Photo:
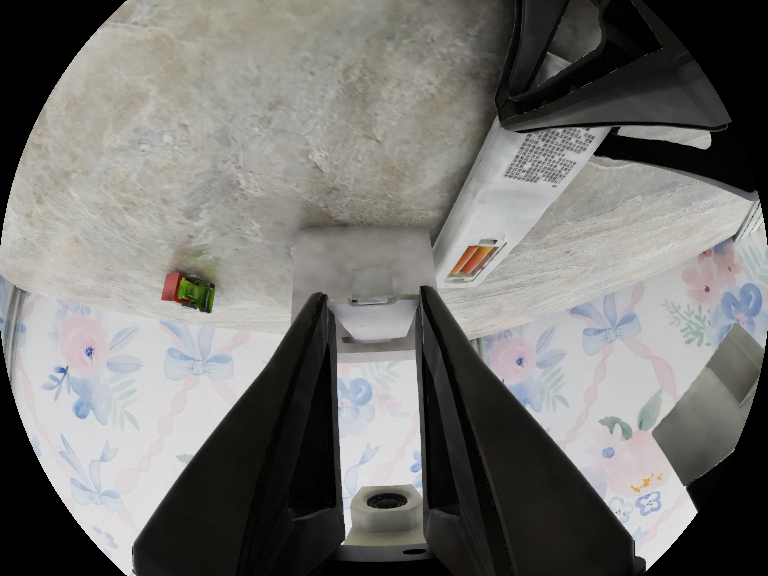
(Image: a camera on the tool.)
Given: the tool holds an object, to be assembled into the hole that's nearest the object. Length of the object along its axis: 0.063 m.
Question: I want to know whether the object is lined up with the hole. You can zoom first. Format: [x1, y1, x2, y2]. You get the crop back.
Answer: [280, 260, 420, 400]
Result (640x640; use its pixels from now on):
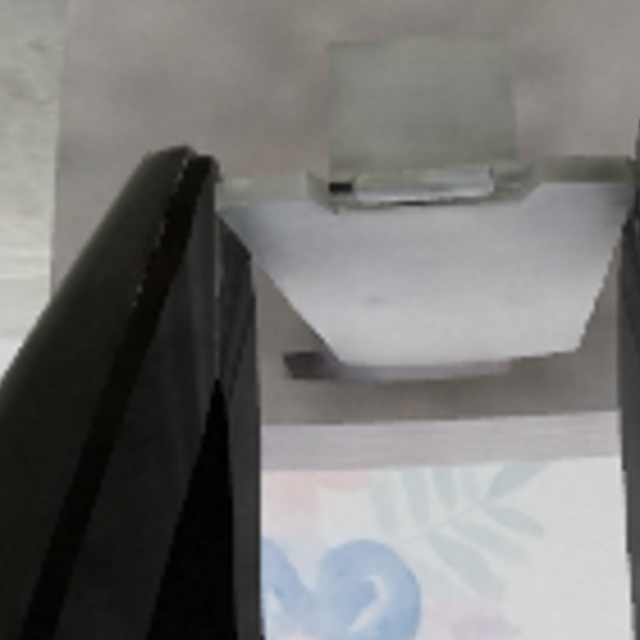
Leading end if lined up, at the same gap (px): (398, 342)

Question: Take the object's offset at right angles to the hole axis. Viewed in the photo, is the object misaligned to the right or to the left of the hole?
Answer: Right

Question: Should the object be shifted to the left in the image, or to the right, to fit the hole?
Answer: It should be shifted to the left.

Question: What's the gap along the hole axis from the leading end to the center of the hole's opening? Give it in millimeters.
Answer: Hard to tell when looking along the axis: roughly 1 to 16 mm. A look from the side would settle it.
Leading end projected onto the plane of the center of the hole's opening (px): (451, 371)
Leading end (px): (459, 351)
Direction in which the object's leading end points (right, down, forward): [0.02, 0.34, 0.94]

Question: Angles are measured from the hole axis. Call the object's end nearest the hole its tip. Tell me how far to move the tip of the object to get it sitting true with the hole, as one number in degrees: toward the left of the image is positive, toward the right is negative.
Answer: 6°
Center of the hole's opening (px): (395, 363)
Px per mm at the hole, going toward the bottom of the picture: 8.5
